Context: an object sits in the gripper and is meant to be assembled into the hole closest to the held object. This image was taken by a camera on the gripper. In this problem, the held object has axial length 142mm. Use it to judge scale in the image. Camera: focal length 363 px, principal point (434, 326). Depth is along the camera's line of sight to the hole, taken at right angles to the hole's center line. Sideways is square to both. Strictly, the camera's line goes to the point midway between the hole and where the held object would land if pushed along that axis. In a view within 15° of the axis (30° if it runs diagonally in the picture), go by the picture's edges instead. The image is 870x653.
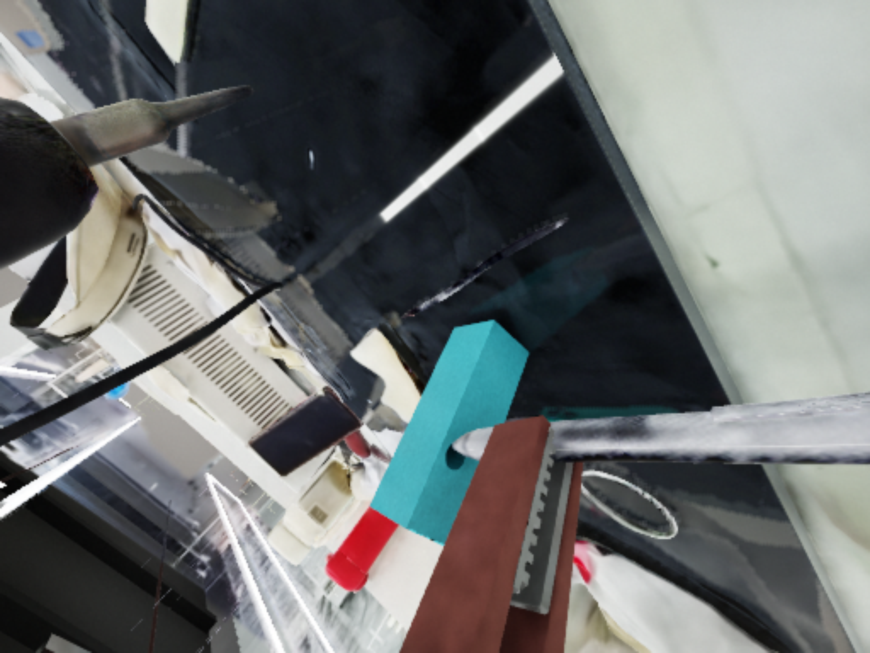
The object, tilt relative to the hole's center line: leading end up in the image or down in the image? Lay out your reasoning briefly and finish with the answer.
Leading end at (453, 445)
50 mm back along its center line: (560, 440)
If it were straight, that would be at (563, 469)
The difference has a component of 27.5 px up in the image
At about 3.63 px/mm, that's 27.5 / 3.63 = 7.6 mm
Its tail end leans asin(7.6 / 50) = 9° that way, so its leading end points down in the image
Final answer: Down

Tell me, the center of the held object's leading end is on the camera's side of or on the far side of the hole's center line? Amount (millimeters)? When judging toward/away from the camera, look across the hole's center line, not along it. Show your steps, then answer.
Leading end at (453, 445), hole at (456, 455)
Gap along the axis ≈ 2.7 mm
Pushed straight in, it lands at (449, 444)
Its miss has a component of 8.4 px towards the camera
Scale that way ≈ 1.93 px/mm
Offset = 8.4 / 1.93 = 4.4 mm
Final answer: Camera's side, 4.4 mm
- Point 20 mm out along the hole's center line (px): (490, 464)
